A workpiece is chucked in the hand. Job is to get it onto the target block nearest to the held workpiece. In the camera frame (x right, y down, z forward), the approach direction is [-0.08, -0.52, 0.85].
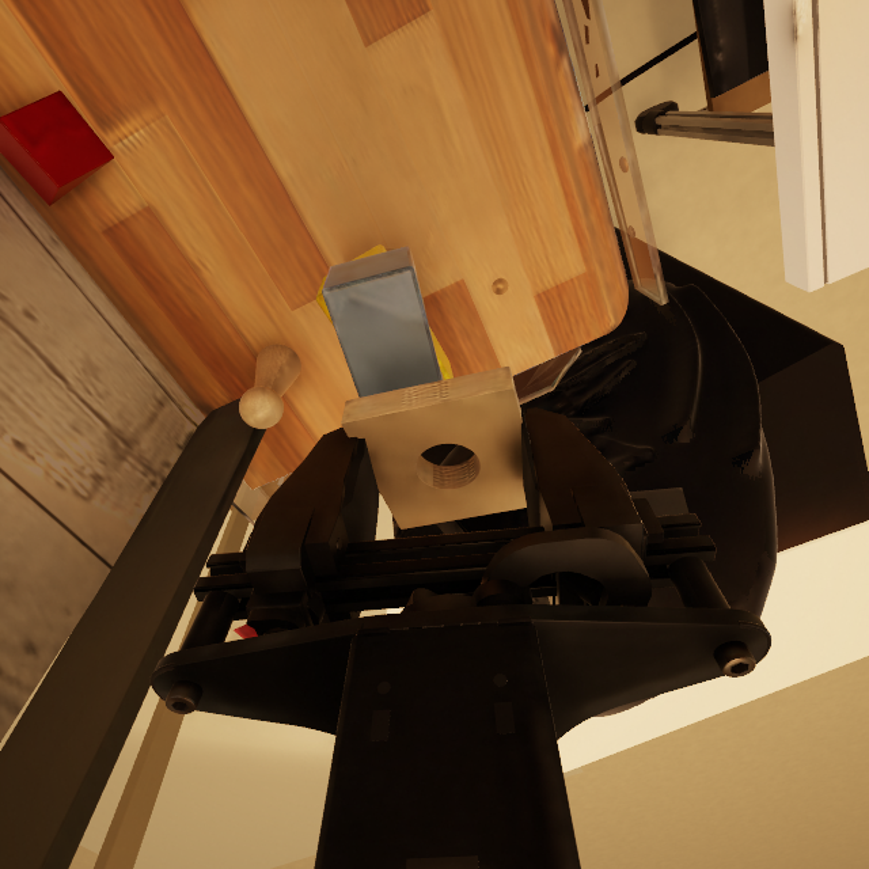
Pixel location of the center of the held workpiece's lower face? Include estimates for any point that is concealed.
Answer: (448, 443)
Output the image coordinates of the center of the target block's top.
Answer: (393, 366)
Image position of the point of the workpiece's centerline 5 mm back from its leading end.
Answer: (449, 455)
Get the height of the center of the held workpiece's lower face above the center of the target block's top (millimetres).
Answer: 39.3 mm
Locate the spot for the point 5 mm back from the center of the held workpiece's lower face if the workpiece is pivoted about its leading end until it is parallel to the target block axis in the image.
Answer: (450, 453)
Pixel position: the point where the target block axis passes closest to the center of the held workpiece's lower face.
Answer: (395, 427)
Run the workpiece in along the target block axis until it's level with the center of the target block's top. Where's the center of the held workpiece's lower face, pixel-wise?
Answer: (436, 381)
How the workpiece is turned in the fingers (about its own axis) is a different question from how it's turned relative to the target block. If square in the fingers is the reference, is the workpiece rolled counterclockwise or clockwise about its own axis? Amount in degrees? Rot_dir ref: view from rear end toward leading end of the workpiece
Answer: counterclockwise, 10°
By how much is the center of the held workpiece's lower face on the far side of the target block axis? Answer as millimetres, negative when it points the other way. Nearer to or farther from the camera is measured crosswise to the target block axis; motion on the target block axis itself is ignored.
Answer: +7.2
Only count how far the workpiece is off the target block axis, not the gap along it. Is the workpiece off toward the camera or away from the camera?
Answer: away from the camera
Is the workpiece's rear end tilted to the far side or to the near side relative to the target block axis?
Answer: far side
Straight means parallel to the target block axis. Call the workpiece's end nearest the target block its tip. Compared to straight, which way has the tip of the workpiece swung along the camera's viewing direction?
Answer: Toward the camera
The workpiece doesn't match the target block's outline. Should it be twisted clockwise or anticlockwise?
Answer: clockwise
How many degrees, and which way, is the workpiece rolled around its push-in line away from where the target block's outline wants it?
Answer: 4° counterclockwise.
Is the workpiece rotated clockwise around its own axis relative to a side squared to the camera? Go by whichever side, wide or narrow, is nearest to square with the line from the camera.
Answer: no
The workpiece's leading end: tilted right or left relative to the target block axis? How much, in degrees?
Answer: right, 6°
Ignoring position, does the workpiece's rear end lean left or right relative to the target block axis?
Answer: left
